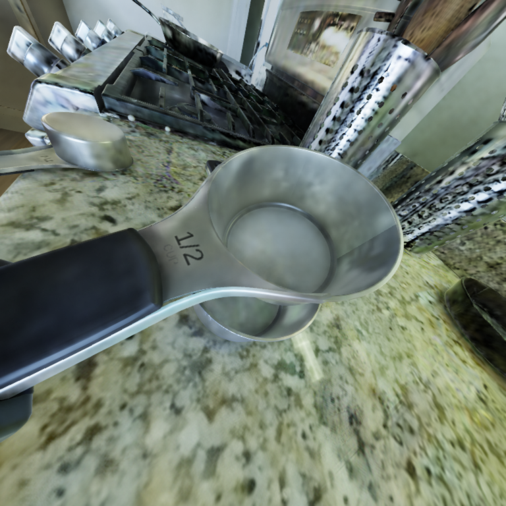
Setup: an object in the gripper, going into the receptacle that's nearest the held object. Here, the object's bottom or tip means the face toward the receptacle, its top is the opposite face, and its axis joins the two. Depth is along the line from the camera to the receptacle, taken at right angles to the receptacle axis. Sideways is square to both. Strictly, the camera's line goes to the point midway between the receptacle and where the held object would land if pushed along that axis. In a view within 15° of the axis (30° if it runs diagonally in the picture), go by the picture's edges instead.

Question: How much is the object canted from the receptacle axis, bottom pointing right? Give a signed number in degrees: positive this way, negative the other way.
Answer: 6

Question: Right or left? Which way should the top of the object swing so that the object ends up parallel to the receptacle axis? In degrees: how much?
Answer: Right, 6°

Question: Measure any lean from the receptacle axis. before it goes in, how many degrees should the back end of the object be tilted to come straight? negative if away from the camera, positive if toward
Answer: -15°

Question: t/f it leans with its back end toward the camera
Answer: true

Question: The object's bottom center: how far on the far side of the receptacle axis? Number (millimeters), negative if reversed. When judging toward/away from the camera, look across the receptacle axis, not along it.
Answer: 5.2

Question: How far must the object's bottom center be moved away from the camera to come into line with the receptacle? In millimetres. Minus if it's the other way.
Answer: -5.2

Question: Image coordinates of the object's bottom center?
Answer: (279, 246)

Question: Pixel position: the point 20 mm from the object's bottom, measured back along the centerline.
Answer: (291, 224)

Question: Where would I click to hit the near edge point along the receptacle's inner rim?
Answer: (216, 317)

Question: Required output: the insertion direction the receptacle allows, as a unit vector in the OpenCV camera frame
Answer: [-0.34, 0.56, 0.75]

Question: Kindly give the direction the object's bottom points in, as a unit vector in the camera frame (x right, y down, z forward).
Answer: [-0.11, 0.46, 0.88]

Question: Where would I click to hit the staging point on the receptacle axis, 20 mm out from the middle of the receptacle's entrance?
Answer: (277, 238)

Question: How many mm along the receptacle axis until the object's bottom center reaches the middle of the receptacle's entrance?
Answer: 12.2 mm

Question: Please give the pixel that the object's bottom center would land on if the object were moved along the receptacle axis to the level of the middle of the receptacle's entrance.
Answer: (270, 258)
